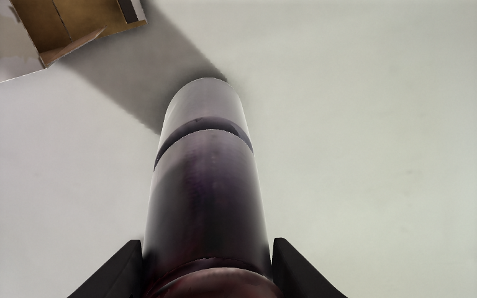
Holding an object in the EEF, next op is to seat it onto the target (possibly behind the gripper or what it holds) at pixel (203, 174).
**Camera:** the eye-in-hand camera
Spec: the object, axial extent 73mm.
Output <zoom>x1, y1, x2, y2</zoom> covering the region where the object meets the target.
<zoom>100, 48, 350, 298</zoom>
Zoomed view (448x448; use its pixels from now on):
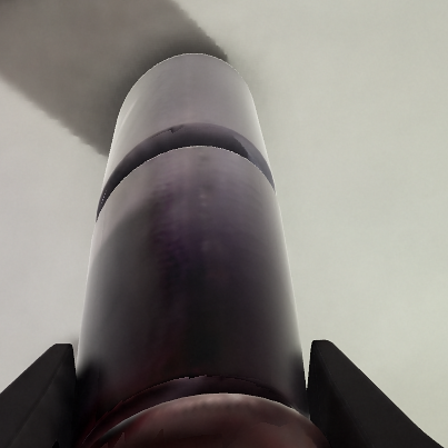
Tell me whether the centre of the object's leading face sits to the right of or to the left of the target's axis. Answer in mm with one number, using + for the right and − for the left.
0
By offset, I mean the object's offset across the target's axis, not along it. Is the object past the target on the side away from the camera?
Yes
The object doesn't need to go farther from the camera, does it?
No, it doesn't.
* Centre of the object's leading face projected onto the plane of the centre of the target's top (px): (186, 233)
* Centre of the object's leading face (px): (186, 246)
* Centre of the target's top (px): (186, 226)
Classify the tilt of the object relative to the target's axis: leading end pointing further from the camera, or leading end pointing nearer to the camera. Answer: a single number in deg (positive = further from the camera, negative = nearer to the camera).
-1
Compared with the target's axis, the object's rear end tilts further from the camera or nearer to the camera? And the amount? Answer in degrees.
1 deg further
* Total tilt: 1 deg
